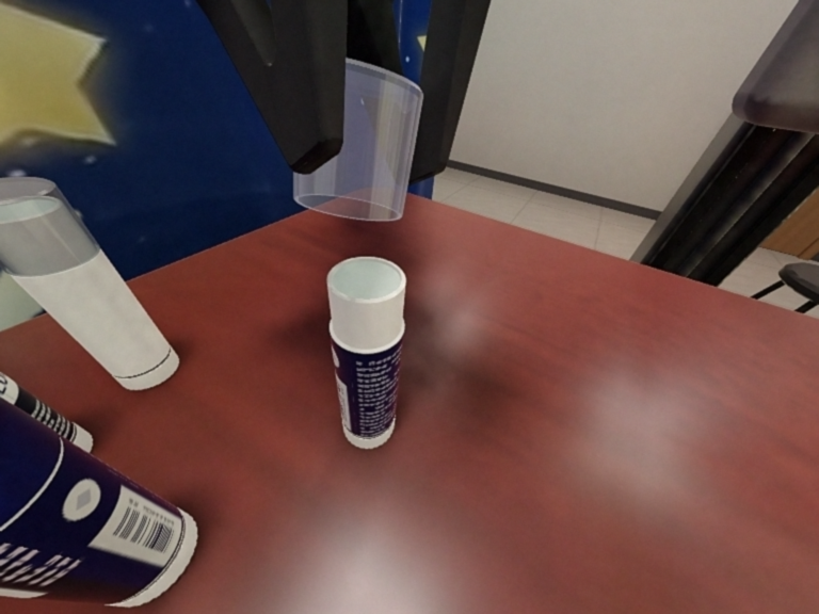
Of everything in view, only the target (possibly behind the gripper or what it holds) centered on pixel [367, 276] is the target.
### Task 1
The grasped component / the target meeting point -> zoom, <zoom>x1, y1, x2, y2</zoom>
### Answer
<zoom>190, 0, 520, 330</zoom>
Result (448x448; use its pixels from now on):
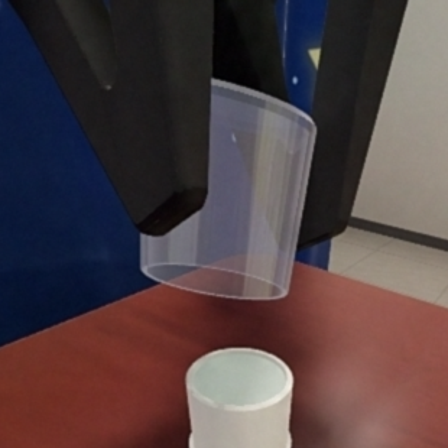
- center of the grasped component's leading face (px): (217, 279)
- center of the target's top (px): (240, 375)
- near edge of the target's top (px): (242, 409)
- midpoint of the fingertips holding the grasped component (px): (252, 237)
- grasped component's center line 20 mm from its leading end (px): (229, 143)
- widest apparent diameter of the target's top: 107 px
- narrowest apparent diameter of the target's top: 61 px
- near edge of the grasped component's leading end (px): (218, 296)
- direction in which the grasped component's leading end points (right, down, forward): [-0.19, 0.87, 0.46]
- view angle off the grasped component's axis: 80 degrees
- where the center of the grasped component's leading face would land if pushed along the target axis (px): (222, 375)
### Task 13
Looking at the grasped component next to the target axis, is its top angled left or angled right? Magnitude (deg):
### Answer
right, 8 degrees
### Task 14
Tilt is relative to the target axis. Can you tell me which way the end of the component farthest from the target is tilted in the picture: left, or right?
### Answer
Right
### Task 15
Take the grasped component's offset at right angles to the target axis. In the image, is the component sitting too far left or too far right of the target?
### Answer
Left
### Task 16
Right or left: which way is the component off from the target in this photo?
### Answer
It's off to the left.
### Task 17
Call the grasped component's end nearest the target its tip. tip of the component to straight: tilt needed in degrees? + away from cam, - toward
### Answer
+12°
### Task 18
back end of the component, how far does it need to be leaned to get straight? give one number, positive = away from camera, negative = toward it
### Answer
-12°
